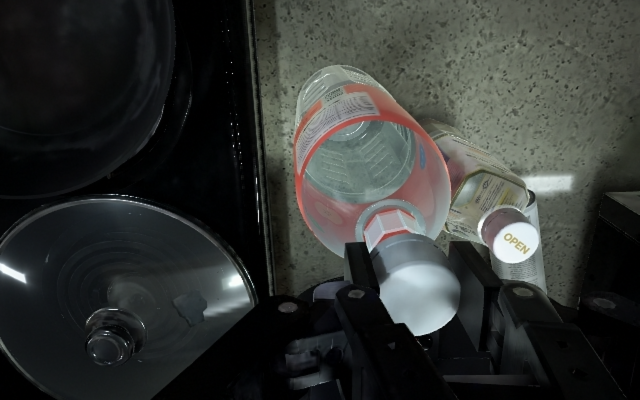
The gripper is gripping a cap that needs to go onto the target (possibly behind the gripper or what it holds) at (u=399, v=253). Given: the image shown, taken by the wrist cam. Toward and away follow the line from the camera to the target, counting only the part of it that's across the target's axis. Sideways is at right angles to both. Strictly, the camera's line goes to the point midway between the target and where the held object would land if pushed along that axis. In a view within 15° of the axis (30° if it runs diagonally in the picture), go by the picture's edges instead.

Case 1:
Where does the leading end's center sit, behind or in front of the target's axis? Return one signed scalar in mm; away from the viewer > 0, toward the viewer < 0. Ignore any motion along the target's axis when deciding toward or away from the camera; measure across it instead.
-5.8

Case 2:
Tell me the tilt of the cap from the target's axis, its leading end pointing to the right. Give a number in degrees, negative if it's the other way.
0
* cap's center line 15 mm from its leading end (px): x=414, y=292
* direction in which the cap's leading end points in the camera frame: [-0.04, -0.40, 0.92]
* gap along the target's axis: 21.4 mm
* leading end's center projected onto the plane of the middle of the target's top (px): x=394, y=242
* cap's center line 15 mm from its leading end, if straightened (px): x=414, y=292
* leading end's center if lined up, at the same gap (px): x=410, y=281
